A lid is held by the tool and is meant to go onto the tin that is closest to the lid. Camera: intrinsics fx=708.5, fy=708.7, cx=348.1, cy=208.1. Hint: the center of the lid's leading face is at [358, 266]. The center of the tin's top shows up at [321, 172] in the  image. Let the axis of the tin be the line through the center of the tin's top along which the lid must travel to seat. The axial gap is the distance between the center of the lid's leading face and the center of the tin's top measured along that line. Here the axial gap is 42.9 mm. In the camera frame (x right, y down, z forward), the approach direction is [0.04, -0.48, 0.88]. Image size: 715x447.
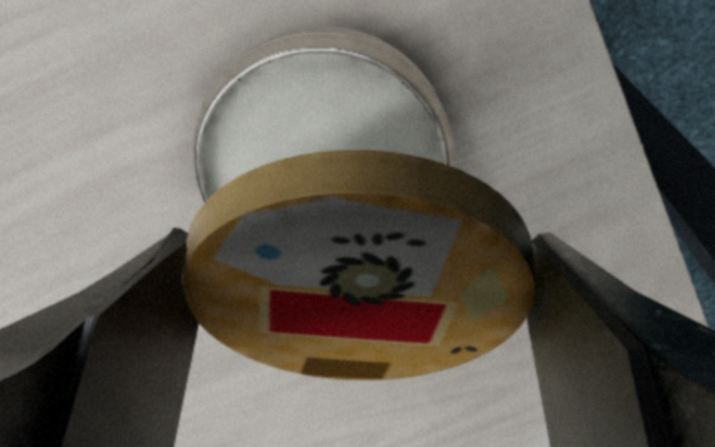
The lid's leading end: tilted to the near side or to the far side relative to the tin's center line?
near side
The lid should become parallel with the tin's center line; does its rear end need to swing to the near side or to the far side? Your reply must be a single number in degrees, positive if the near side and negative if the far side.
22.3
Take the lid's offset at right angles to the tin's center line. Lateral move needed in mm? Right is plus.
-11 mm
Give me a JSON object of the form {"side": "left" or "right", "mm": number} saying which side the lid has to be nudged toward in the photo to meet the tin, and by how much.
{"side": "left", "mm": 11}
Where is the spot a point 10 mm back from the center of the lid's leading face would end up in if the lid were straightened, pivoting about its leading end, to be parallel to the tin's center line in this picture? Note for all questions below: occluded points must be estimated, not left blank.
[357, 294]
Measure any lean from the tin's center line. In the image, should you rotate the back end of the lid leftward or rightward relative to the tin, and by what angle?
Leftward, 2.5°
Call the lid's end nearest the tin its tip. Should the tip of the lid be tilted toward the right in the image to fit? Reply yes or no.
yes
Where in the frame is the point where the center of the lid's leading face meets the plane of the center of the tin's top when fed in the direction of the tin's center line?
[362, 175]
